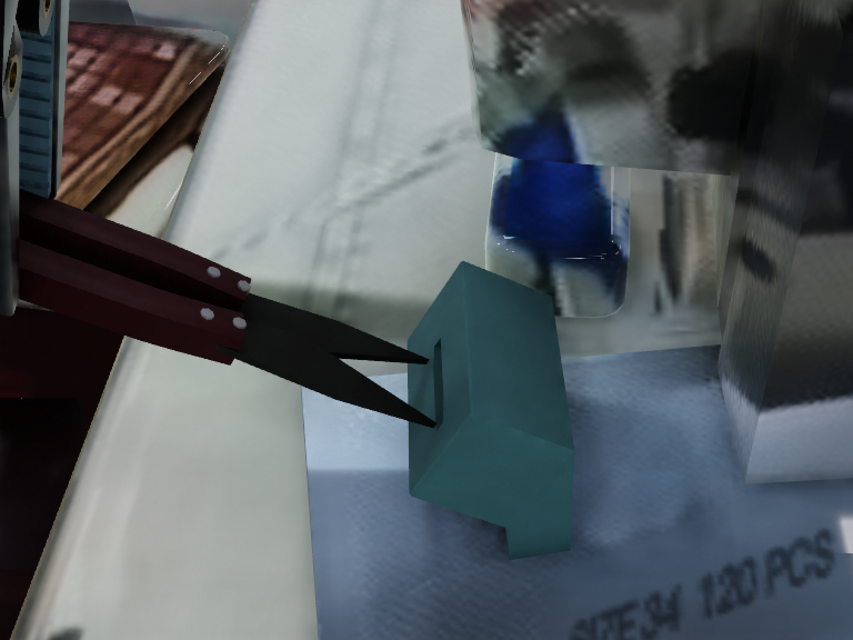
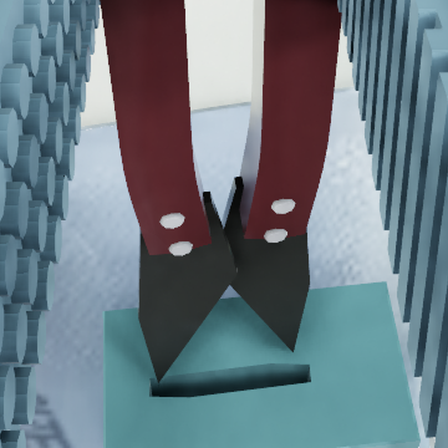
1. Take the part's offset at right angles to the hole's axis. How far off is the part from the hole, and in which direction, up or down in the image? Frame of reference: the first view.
2.4 mm down
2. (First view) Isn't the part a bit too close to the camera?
No
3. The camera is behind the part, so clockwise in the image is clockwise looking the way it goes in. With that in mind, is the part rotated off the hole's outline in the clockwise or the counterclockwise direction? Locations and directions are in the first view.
It's rotated off in the counterclockwise direction.
